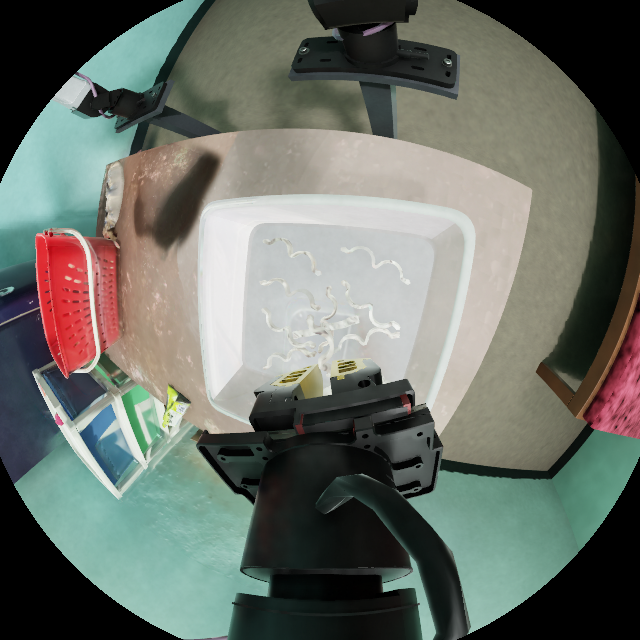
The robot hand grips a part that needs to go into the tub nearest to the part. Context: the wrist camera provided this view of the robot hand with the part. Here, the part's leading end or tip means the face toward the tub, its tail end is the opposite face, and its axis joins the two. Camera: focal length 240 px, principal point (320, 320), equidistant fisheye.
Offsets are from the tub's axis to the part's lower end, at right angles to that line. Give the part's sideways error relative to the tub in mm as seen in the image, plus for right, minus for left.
+24.3 mm

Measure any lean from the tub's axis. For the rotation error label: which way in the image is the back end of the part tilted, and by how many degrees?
Right, 15°

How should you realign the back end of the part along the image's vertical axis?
Tilt it up

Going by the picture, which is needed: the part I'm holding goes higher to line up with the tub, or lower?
higher

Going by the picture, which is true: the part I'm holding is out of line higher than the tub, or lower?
lower
